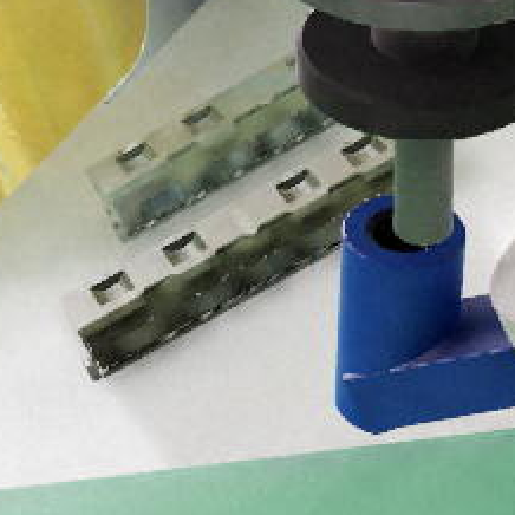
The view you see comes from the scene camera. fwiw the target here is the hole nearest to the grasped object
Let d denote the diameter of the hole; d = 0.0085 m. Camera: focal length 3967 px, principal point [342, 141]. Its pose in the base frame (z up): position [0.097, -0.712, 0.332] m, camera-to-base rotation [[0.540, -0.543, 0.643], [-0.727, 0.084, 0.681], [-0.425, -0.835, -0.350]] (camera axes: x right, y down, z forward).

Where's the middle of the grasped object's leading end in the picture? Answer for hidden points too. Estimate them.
[423, 233]

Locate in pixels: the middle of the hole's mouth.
[404, 230]

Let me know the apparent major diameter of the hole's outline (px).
64

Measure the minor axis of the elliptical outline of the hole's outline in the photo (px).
37

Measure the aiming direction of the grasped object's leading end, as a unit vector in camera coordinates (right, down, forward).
[0.00, 0.84, 0.54]

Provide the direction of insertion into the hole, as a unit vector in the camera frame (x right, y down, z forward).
[-0.01, 0.82, 0.57]

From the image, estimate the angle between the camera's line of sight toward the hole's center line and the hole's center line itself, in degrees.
54

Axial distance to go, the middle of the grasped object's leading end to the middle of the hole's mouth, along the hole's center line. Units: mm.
3.1 mm

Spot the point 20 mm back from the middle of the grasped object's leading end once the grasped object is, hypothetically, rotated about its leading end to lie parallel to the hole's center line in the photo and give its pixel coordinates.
[426, 110]

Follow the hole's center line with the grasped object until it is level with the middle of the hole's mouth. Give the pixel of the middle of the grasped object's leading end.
[422, 251]

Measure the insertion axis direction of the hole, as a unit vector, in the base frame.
[-0.09, 0.47, -0.88]

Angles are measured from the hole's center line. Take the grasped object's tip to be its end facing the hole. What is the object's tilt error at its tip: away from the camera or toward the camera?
The tip is off by 2° toward the camera.

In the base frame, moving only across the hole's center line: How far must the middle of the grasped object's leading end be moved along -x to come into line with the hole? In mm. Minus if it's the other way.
-2.7

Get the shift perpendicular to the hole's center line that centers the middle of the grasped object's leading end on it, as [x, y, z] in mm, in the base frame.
[2.7, 4.2, 1.9]

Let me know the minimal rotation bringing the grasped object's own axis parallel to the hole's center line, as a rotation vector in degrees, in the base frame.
[2, -1, -1]

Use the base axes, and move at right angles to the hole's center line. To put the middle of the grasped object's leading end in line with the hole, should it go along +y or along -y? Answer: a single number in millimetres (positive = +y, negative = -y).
4.2

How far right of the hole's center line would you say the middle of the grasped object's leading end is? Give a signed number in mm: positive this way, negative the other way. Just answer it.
2.5

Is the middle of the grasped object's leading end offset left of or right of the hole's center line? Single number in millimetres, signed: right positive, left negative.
2.5

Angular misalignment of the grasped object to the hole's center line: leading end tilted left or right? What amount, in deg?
1° right

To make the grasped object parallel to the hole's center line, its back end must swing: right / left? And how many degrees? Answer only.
1° right

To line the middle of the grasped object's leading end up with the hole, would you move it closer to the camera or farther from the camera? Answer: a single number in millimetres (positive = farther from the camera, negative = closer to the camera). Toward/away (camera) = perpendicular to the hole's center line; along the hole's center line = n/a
4.7

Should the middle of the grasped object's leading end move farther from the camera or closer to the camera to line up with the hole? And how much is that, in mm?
4.7 mm farther
